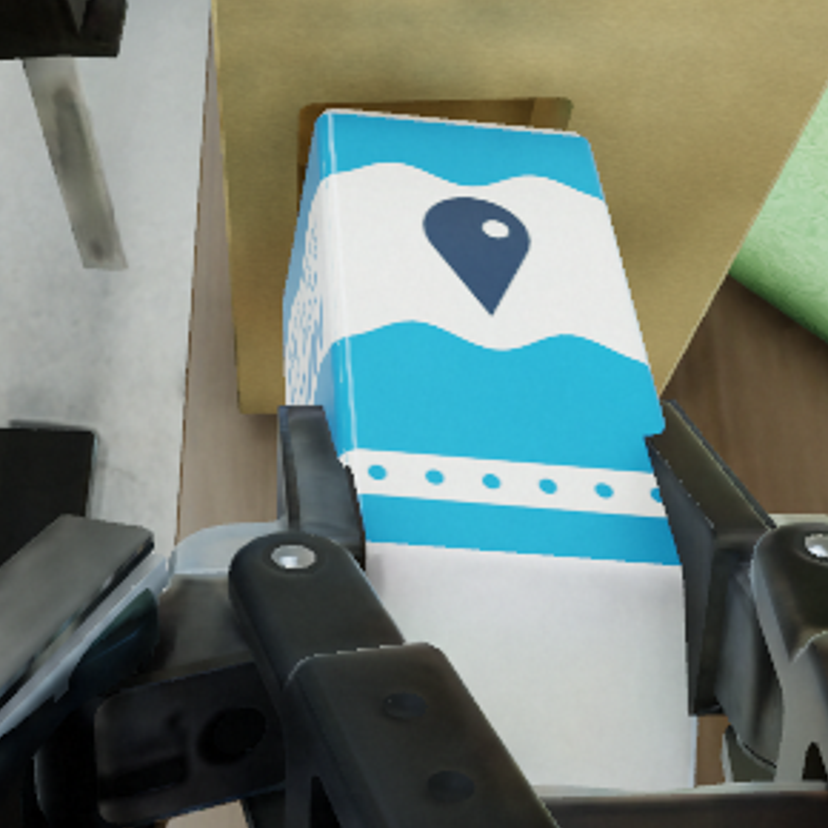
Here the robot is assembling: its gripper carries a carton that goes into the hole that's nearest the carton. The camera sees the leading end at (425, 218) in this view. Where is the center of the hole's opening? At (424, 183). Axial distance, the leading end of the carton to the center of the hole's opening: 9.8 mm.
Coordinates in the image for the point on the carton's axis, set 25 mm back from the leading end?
(441, 336)
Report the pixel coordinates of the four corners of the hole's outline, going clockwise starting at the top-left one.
(298, 103), (577, 96), (531, 250), (296, 256)
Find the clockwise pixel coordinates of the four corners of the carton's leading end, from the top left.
(318, 101), (587, 126), (516, 318), (282, 300)
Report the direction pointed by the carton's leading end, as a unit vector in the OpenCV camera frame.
[0.01, -0.75, 0.67]
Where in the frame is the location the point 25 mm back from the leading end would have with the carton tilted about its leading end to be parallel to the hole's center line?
(437, 363)
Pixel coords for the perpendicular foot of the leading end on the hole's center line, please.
(429, 235)
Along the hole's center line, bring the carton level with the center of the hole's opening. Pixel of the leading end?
(420, 166)
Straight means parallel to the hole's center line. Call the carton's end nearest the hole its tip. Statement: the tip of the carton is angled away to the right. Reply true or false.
false
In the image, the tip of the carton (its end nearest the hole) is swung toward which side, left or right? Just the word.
left
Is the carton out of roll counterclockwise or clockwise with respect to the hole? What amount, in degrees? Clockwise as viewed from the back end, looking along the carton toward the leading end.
7.8° clockwise
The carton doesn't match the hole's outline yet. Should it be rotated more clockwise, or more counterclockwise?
It should be rotated more counterclockwise.
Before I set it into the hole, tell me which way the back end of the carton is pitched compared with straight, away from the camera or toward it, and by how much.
Toward the camera by 14.7°
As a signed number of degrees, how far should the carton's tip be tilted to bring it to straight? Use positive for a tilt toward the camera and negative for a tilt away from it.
+14.7°
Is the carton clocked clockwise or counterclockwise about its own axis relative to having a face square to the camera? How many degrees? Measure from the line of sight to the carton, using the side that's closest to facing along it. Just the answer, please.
17.7° clockwise
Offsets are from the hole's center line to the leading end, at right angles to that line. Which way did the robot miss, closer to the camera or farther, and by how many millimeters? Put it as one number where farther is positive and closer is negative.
-4.6 mm
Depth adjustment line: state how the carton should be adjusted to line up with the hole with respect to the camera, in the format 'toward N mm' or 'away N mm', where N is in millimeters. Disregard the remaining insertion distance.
away 4.6 mm
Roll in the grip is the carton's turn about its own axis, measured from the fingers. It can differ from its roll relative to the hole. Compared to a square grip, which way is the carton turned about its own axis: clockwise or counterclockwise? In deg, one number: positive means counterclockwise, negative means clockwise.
-6.5
